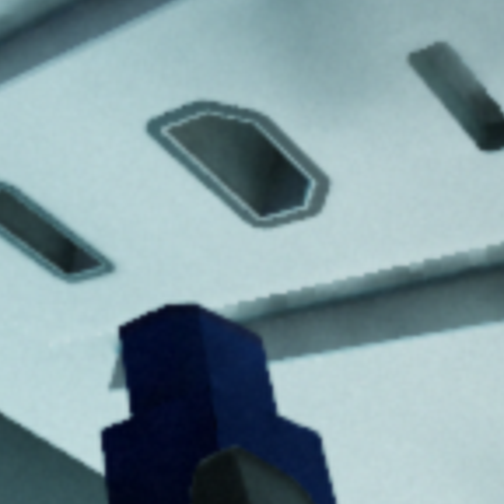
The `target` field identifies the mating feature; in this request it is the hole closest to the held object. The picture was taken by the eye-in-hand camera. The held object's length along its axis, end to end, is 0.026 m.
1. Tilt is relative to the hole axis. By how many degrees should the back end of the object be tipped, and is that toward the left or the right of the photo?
21°, toward the left.
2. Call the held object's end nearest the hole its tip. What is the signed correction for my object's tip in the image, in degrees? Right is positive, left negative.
21°
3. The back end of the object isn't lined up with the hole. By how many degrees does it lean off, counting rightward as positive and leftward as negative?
+21°
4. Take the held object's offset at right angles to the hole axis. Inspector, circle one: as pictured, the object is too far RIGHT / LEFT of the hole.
Left
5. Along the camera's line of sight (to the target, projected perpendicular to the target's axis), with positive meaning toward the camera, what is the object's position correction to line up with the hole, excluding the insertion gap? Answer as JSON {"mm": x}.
{"mm": -1.5}
